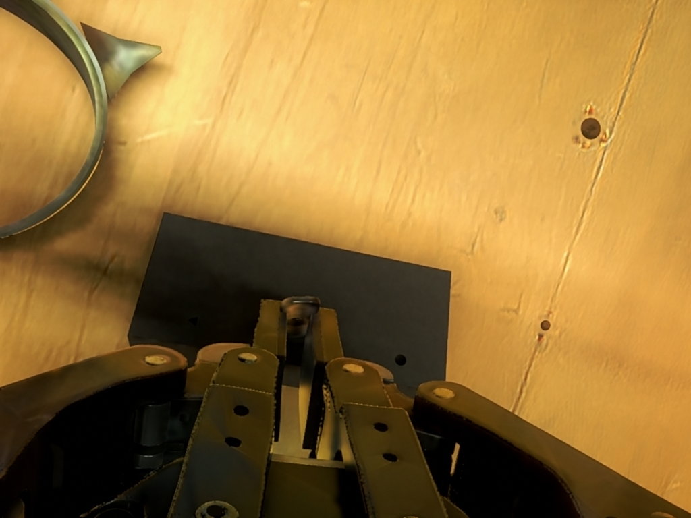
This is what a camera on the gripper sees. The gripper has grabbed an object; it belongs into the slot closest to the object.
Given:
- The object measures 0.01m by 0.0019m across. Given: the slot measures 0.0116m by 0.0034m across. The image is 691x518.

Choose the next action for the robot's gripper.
Twist the object 13.5° clockwise, as seen from its back end. Move the object 2.7 mm right. Then guide it straight in.
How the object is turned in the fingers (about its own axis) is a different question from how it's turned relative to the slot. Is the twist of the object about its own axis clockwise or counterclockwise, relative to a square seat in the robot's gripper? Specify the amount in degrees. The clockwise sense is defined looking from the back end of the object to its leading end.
10.3° counterclockwise
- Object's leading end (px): [290, 335]
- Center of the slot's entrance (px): [299, 340]
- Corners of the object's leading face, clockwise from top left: [275, 332], [305, 331], [305, 337], [276, 339]
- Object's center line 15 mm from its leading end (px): [297, 315]
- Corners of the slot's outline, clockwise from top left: [280, 331], [319, 339], [318, 350], [278, 342]
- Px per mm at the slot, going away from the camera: 3.3
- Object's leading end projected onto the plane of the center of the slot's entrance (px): [289, 337]
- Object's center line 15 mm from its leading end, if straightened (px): [297, 315]
